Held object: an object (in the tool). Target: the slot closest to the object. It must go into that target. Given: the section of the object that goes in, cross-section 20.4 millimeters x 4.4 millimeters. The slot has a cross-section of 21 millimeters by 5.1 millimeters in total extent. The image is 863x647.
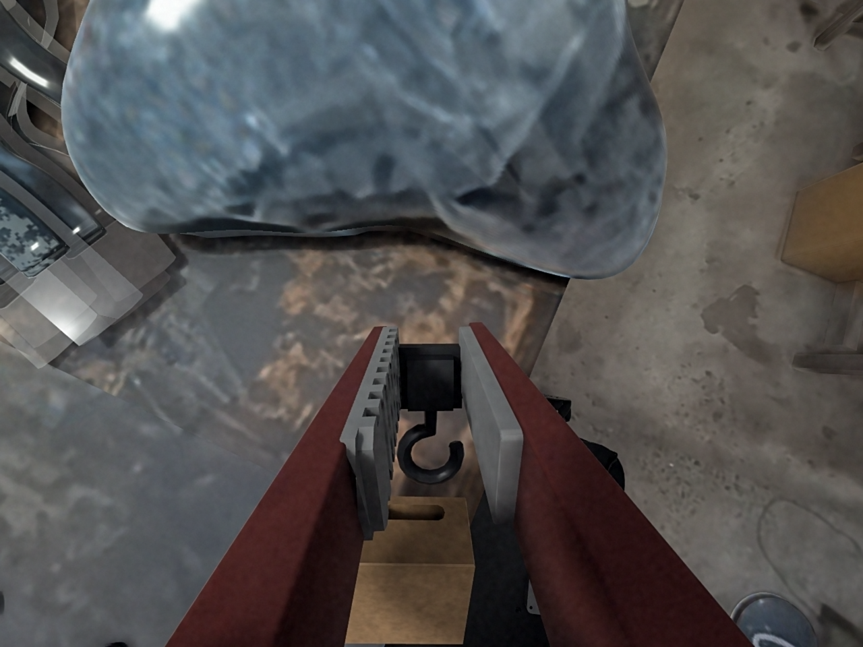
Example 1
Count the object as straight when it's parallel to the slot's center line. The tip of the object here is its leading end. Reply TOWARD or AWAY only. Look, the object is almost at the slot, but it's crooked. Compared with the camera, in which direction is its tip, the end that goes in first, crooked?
TOWARD

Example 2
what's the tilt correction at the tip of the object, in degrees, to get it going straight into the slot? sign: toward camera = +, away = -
-10°

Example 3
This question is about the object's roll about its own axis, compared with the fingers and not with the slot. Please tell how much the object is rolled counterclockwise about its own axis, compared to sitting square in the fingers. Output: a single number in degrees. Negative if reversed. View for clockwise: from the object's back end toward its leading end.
-1

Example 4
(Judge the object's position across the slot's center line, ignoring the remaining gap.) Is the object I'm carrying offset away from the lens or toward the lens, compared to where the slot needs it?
It's offset toward the lens.

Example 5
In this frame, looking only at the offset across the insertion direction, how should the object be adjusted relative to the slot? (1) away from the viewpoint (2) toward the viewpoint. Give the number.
1

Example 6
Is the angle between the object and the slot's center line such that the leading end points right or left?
right

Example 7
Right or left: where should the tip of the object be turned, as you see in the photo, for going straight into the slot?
left

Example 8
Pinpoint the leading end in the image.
(430,483)

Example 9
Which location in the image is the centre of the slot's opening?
(413,512)

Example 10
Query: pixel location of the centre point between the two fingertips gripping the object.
(429,356)

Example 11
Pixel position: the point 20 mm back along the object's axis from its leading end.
(430,423)

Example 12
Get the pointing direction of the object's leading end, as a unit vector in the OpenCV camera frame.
[0.00, 0.99, 0.17]

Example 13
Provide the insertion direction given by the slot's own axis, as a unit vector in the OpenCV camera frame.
[-0.04, 0.94, 0.34]

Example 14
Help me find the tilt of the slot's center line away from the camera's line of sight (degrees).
34

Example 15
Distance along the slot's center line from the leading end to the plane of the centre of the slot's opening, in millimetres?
17 mm

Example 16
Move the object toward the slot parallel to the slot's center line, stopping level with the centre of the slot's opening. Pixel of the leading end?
(428,521)

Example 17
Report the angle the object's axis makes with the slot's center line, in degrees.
11
